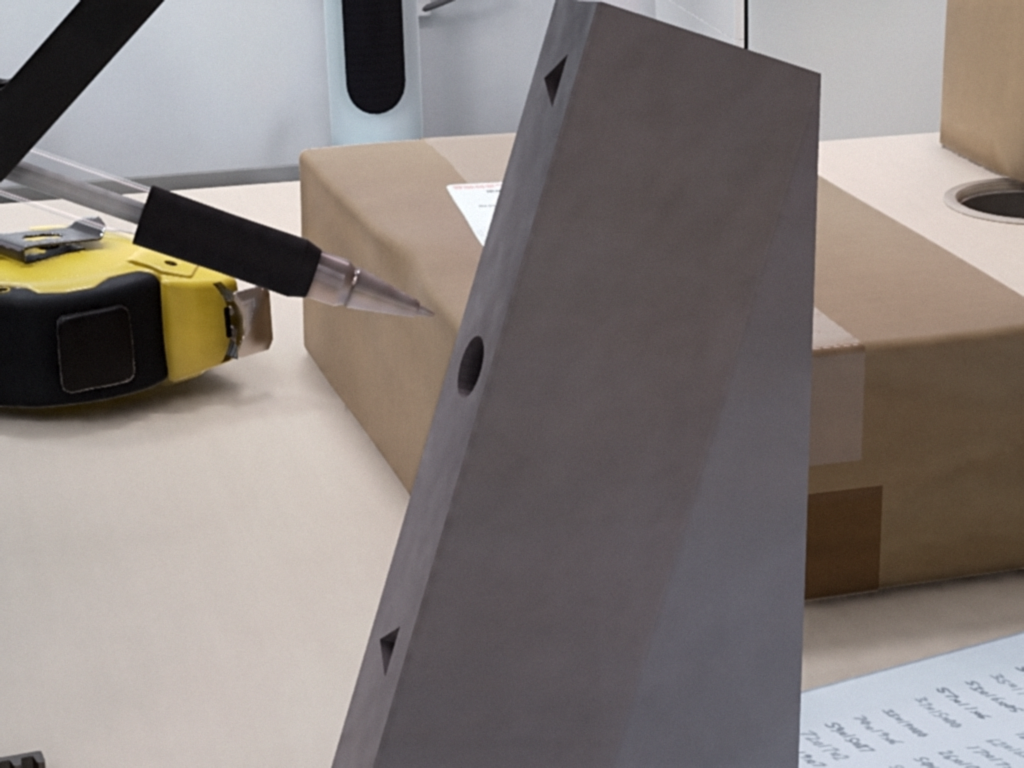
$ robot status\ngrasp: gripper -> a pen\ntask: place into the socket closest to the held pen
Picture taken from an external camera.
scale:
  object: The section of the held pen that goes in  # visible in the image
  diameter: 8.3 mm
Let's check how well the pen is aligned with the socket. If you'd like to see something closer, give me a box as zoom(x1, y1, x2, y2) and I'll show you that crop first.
zoom(250, 190, 570, 510)
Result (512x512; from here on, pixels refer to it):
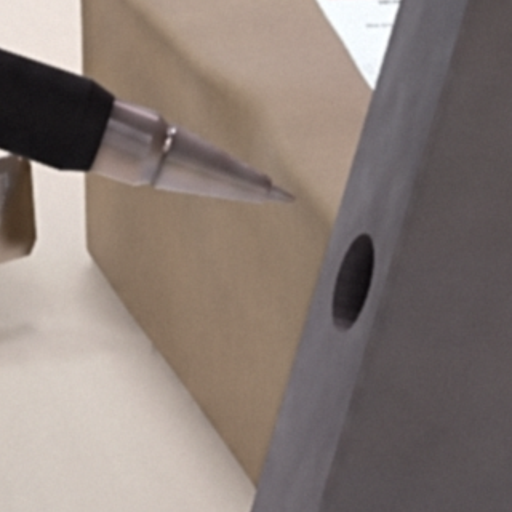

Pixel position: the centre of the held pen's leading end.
x=294, y=200

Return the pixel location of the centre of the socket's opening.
x=352, y=283

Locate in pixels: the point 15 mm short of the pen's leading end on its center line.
x=163, y=154

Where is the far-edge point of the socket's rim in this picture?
x=336, y=278

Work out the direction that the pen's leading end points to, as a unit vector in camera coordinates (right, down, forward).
[0.94, 0.32, 0.15]

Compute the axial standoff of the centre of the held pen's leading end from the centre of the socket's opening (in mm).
10.0

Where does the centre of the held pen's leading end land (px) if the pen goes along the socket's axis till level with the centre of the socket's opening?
x=377, y=222

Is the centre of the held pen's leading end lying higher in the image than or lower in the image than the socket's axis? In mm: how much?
7.1 mm higher

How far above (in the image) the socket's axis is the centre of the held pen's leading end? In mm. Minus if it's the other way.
+7.1

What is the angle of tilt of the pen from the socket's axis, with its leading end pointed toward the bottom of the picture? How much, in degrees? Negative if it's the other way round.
+4

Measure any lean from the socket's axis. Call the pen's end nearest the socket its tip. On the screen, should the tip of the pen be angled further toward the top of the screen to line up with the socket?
Yes

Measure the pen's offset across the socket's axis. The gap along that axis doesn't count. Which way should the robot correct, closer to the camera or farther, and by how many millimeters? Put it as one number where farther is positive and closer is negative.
+2.8 mm

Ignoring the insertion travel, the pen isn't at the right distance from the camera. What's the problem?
It's too close to the camera.

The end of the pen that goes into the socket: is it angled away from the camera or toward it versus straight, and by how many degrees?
Toward the camera, 12°

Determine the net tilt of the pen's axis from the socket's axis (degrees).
13
